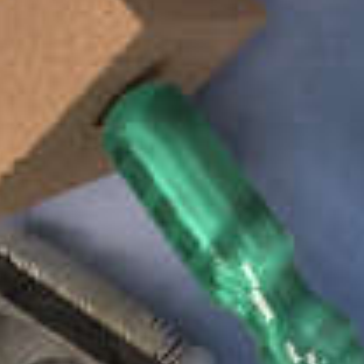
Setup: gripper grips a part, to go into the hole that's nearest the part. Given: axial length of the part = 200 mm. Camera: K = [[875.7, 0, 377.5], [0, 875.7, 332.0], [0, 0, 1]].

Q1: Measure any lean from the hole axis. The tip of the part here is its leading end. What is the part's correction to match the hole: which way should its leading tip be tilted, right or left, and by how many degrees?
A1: Left, 4 degrees
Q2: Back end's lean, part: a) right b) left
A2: b
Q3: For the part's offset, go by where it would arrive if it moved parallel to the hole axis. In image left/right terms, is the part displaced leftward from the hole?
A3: Yes
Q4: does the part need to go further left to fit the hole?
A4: no
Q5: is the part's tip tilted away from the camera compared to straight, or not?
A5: yes
